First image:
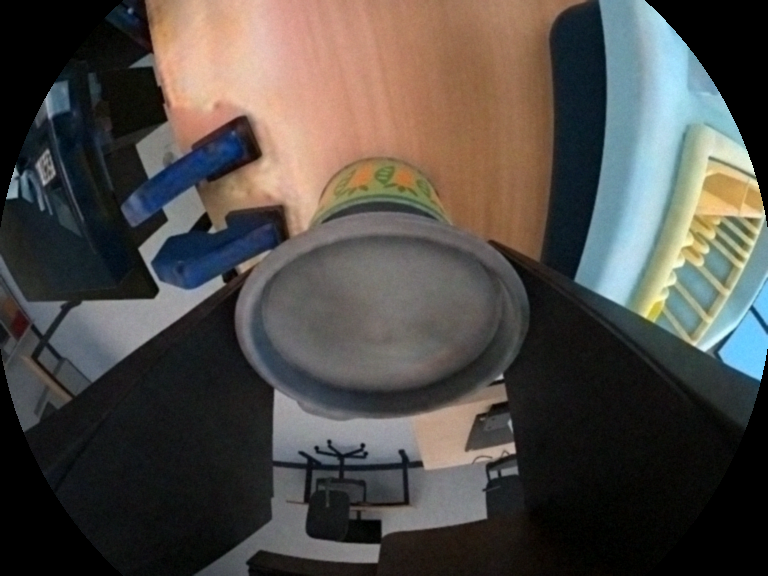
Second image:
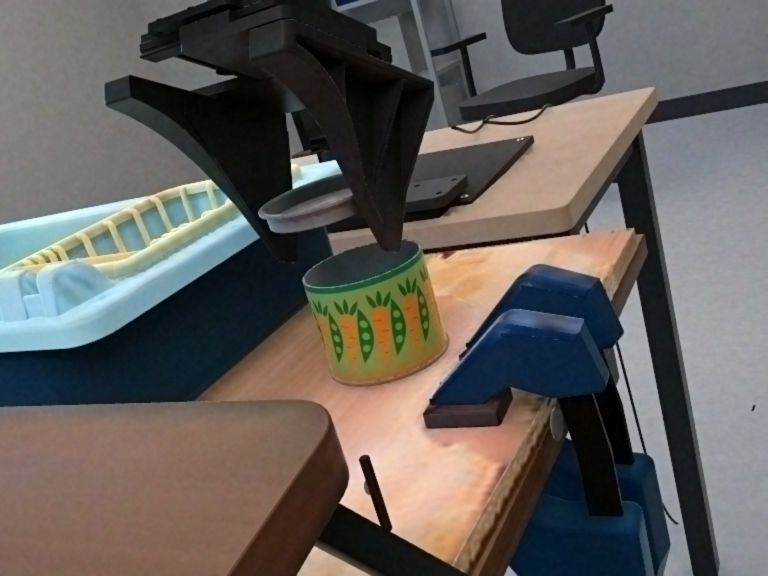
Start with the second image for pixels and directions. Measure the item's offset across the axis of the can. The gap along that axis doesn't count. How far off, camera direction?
8.7 mm too close to the camera.
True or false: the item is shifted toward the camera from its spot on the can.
True
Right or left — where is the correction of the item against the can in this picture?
Right
